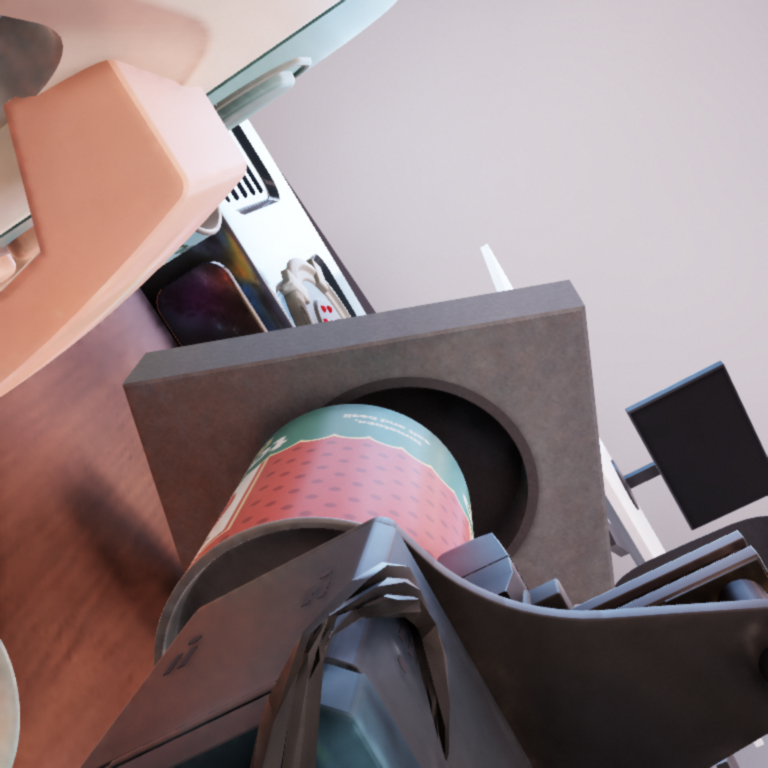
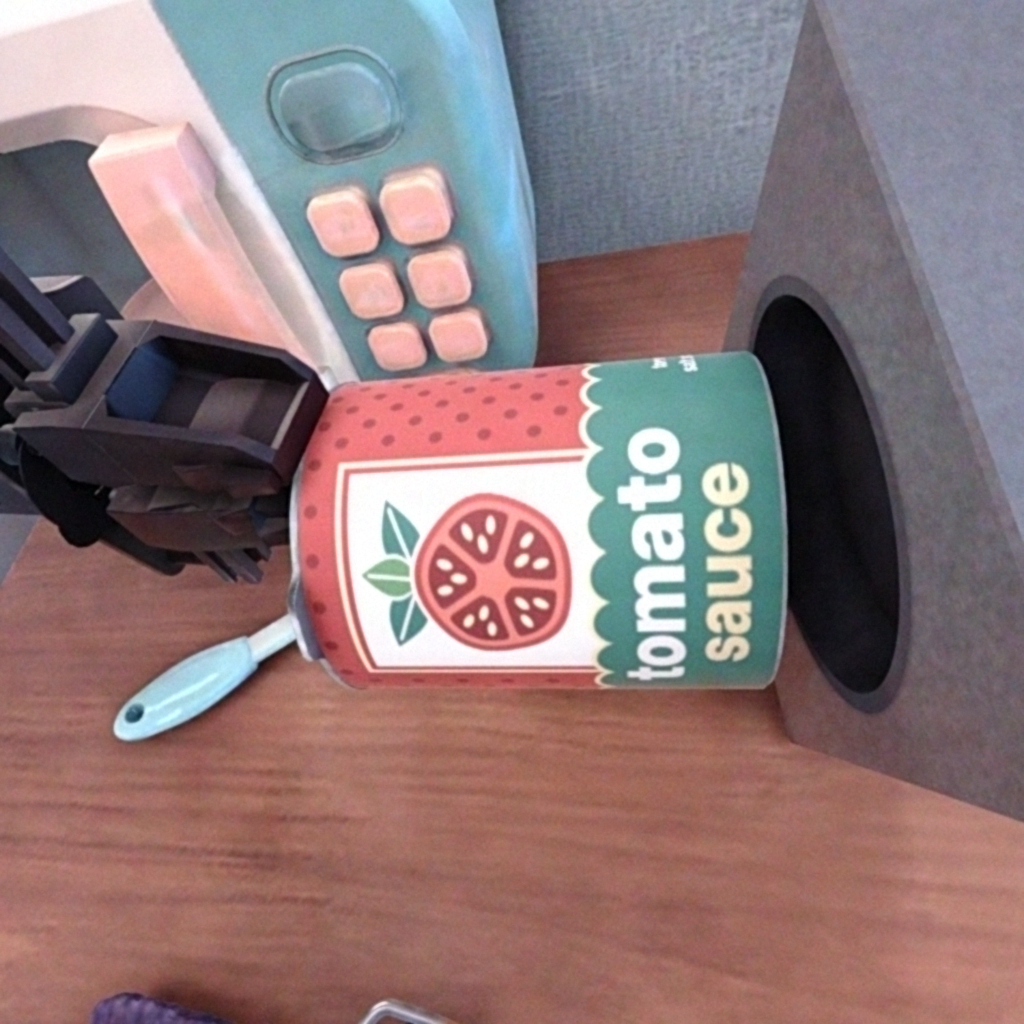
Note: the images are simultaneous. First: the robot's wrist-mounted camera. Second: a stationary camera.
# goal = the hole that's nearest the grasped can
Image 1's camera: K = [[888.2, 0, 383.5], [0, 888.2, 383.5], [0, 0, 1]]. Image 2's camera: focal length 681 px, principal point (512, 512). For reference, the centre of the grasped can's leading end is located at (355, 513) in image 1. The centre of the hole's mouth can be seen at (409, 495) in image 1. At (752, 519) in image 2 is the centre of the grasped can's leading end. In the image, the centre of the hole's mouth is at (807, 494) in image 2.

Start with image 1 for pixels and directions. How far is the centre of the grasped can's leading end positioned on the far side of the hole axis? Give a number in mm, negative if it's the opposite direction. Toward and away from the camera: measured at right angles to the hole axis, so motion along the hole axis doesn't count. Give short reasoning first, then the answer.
Image 1: leading end at (355, 513), hole at (409, 495)
Image 2: leading end at (752, 519), hole at (807, 494)
Let g be the gap along the axis, d the offset away from image 1's camera, and s the offset to the right in image 1
s ≈ -15.2 mm
In image 1 it looks 5.1 mm out along the axis: 0.5 g + 0.86 d + 0.05 s = 5.1
In image 2 it looks 10.7 mm out along the axis: 0.96 g - 0.27 s = 10.7
Solving: g = 6.9 mm, d = 2.8 mm
Final answer: 2.8
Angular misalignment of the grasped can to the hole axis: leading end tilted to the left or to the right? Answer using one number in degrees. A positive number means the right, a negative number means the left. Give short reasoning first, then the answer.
Leading end at (355, 513)
10 mm back along its center line: (352, 527)
If it were straight, that would be at (353, 532)
The difference has a component of 1.5 px to the left
At about 3.67 px/mm, that's 1.5 / 3.67 = 0.4 mm
Its tail end leans asin(0.4 / 10) = 2° that way, so its leading end points to the right
Final answer: 2
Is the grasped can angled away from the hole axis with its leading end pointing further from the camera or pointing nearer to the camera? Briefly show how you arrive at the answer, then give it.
Leading end at (355, 513)
10 mm back along its center line: (352, 527)
If it were straight, that would be at (353, 532)
The difference has a component of 4.6 px nearer to the camera
At about 3.14 px/mm, that's 4.6 / 3.14 = 1.5 mm
Its tail end leans asin(1.5 / 10) = 9° that way, so its leading end points further from the camera
Final answer: further
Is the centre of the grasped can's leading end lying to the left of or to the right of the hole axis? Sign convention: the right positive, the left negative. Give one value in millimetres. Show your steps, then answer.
Leading end at (355, 513), hole at (409, 495)
Gap along the axis ≈ 6.9 mm
Pushed straight in, it lands at (356, 501)
Its miss has a component of 52.5 px to the left
Scale that way ≈ 3.45 px/mm
Offset = 52.5 / 3.45 = 15.2 mm
Final answer: -15.2
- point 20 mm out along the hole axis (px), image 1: (410, 532)
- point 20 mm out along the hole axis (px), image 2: (691, 515)
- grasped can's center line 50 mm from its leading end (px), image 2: (504, 528)
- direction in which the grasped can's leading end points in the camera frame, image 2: [0.98, -0.04, -0.18]
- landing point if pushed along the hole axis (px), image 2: (787, 512)
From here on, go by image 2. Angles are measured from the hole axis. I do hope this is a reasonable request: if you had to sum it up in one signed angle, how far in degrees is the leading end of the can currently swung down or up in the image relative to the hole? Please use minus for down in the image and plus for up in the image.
-8°
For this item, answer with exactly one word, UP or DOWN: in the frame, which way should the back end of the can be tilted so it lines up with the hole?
DOWN
